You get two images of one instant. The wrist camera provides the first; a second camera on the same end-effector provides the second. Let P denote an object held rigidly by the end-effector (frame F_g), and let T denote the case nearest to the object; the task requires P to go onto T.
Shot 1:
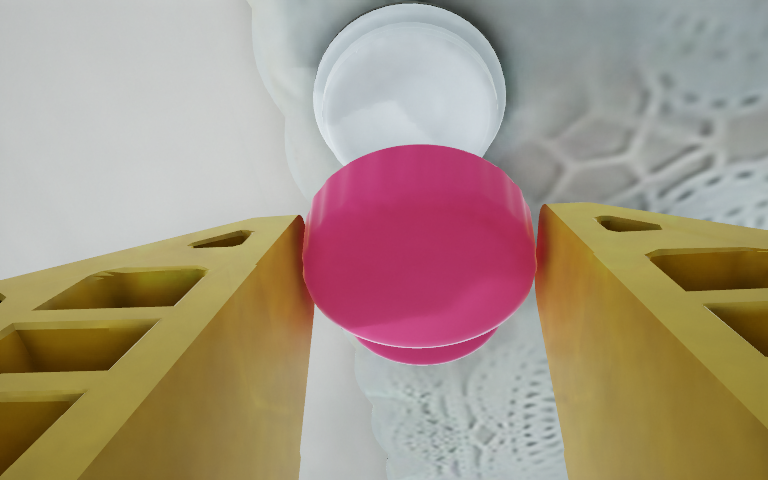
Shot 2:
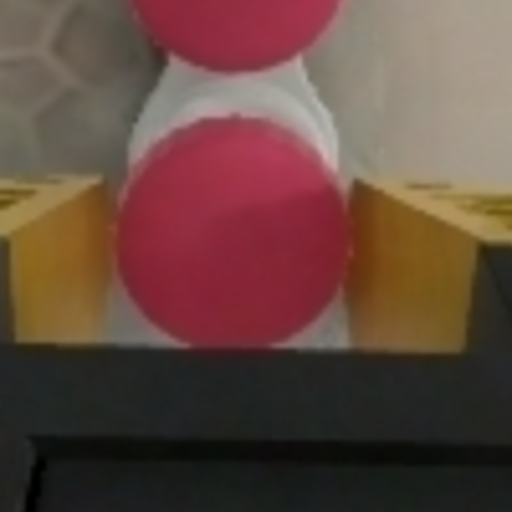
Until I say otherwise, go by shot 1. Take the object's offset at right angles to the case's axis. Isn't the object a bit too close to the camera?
No
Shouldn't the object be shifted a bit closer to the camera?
Yes
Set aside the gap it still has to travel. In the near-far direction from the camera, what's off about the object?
It's too far from the camera.
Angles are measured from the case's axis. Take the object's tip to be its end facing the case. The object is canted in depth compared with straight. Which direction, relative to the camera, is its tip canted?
Toward the camera
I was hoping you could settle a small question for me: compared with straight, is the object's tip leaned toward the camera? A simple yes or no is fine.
Yes
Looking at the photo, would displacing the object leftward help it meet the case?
Yes
